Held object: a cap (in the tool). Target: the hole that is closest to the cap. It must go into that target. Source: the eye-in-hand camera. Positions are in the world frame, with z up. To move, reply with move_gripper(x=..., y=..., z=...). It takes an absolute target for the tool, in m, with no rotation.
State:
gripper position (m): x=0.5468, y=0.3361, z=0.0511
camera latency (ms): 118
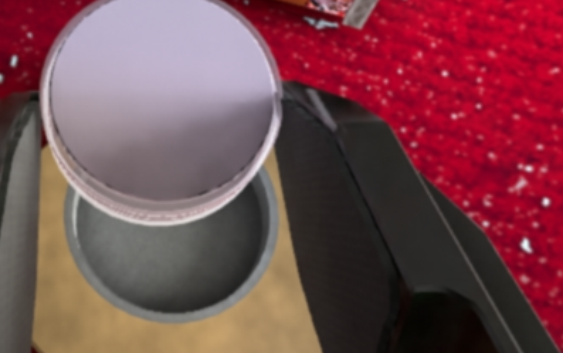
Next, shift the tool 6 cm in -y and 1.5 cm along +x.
move_gripper(x=0.5618, y=0.2761, z=0.0511)
